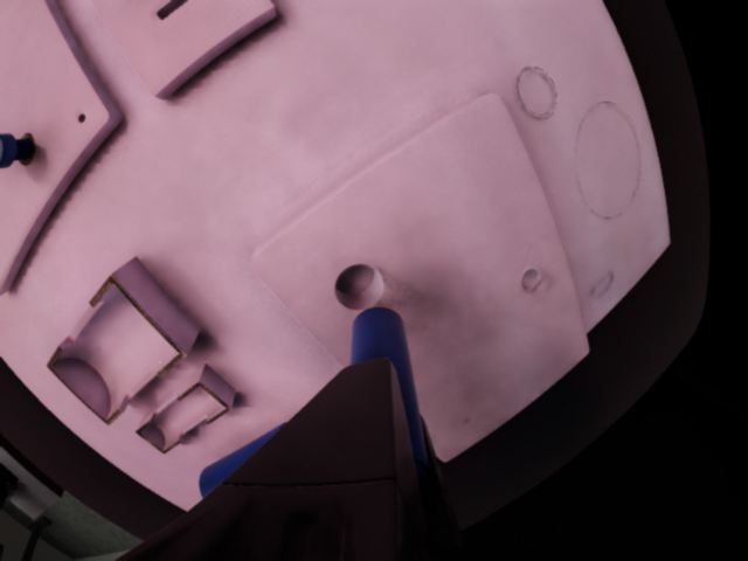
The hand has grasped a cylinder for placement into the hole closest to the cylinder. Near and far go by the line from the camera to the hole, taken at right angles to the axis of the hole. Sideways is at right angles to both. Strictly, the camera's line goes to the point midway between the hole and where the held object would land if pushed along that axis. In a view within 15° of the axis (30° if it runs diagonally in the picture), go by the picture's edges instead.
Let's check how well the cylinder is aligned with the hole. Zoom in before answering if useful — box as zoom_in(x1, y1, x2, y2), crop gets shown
zoom_in(290, 240, 440, 390)
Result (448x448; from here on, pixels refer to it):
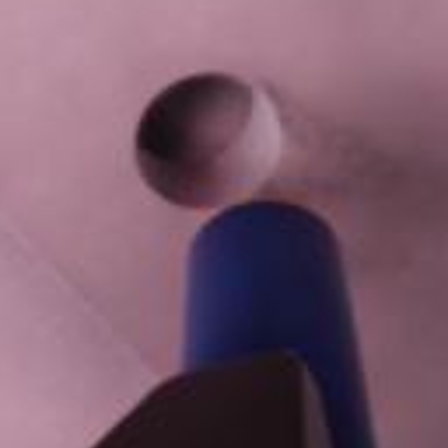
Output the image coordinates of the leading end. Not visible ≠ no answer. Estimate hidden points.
x=265, y=265
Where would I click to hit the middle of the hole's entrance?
x=208, y=143
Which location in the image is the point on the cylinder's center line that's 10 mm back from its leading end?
x=268, y=327
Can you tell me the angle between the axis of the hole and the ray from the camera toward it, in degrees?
24 deg
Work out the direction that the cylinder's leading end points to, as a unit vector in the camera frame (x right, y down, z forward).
[-0.02, -0.45, 0.90]
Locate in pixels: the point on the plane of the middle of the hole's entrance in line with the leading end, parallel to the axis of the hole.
x=224, y=180
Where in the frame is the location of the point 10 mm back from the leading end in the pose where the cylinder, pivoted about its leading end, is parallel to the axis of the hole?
x=290, y=317
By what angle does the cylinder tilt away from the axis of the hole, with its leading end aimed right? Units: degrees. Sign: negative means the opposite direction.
13
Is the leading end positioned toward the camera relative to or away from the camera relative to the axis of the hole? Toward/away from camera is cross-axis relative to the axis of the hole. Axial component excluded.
away
